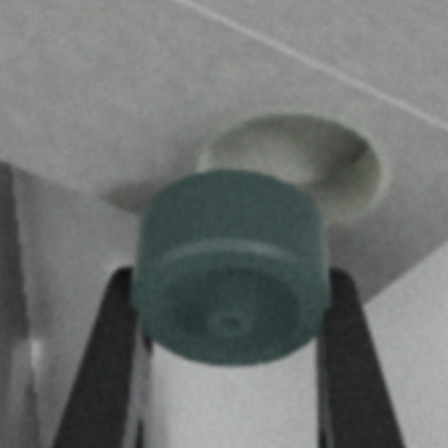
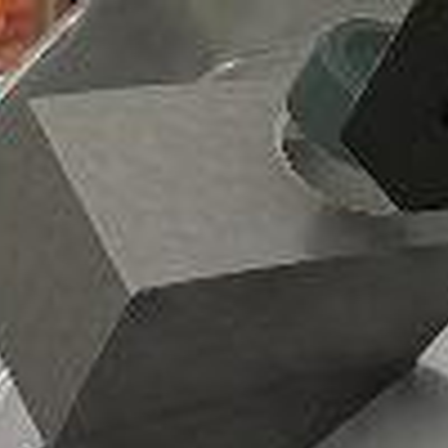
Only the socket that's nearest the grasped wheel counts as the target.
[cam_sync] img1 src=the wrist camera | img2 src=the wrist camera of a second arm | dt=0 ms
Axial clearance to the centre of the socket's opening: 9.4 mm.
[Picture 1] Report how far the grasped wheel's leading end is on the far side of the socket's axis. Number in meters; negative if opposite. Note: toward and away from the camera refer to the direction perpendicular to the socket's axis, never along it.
-0.0018
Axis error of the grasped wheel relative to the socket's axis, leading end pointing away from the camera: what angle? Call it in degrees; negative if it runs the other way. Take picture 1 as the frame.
4
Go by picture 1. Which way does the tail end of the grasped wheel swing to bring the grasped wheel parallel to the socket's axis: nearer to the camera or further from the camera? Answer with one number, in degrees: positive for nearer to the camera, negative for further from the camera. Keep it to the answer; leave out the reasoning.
-4
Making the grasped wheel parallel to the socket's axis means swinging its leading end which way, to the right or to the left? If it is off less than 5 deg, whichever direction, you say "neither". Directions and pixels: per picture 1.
neither
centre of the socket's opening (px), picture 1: (288, 175)
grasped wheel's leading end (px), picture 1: (231, 229)
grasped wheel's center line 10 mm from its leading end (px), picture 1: (229, 303)
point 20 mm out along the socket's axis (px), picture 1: (290, 323)
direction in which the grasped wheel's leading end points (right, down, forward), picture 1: [0.04, -0.59, 0.80]
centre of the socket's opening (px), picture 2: (352, 157)
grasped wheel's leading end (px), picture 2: (357, 124)
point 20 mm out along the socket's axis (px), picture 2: (430, 59)
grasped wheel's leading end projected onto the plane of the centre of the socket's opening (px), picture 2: (322, 170)
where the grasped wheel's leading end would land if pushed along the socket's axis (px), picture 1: (233, 164)
